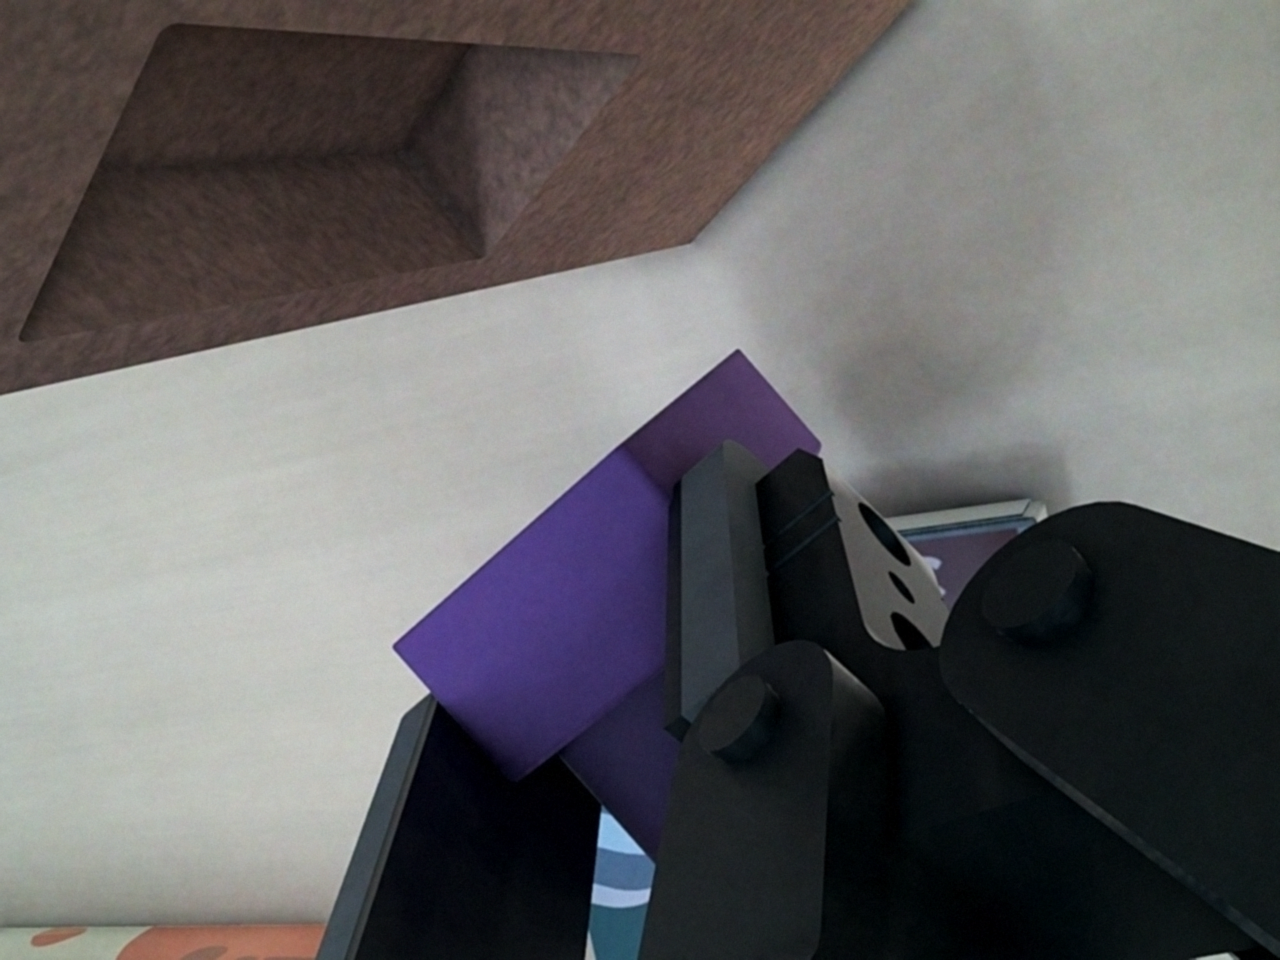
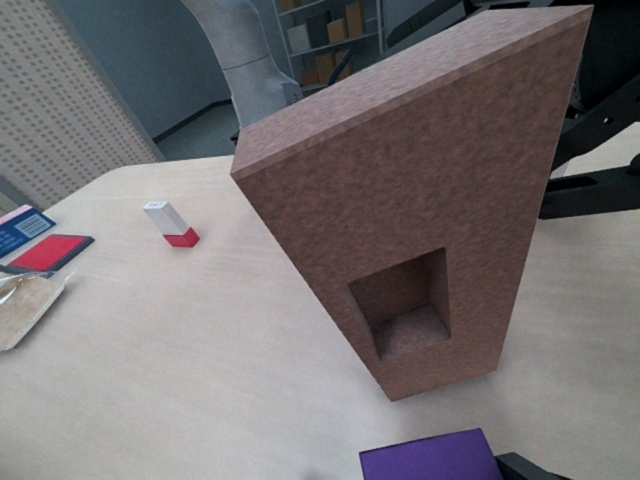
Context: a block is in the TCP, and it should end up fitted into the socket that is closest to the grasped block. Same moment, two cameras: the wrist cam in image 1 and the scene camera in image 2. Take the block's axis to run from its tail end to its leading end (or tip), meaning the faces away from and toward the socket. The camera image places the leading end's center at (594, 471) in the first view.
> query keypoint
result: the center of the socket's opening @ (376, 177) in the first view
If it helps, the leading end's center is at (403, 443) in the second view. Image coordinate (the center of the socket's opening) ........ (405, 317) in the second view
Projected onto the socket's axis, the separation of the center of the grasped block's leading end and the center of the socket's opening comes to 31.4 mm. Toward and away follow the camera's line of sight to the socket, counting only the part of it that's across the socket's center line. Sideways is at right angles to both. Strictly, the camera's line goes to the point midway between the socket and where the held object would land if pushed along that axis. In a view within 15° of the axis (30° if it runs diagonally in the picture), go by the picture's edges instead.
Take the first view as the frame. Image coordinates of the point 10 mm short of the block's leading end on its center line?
(650, 535)
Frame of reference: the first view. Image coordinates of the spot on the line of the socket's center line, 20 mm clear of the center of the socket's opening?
(502, 334)
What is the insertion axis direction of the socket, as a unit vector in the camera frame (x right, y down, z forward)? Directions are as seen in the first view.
[-0.62, -0.77, 0.12]
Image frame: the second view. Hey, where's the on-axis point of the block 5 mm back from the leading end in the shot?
(409, 462)
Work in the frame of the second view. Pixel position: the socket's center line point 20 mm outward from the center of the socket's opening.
(431, 373)
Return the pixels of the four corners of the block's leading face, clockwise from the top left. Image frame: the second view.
(358, 452), (429, 436), (482, 427), (358, 453)
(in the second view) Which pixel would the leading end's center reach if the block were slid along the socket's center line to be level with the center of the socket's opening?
(374, 354)
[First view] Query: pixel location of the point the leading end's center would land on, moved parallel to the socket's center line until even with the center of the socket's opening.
(433, 270)
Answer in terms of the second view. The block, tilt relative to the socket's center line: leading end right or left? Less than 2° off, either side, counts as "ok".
right
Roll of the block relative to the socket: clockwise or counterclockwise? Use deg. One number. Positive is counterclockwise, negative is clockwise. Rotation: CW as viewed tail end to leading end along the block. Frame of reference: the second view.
-13
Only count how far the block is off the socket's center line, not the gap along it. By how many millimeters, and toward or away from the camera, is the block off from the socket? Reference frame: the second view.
22 mm away from the camera.
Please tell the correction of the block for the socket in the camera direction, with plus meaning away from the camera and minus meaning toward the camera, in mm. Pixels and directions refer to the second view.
-22 mm
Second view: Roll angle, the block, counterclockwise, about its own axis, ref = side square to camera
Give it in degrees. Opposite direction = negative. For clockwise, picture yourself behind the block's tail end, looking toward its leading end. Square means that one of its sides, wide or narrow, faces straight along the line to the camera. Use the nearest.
-8
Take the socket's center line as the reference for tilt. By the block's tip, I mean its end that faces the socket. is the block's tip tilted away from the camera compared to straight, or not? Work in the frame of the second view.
no
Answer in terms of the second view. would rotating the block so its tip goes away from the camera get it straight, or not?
yes
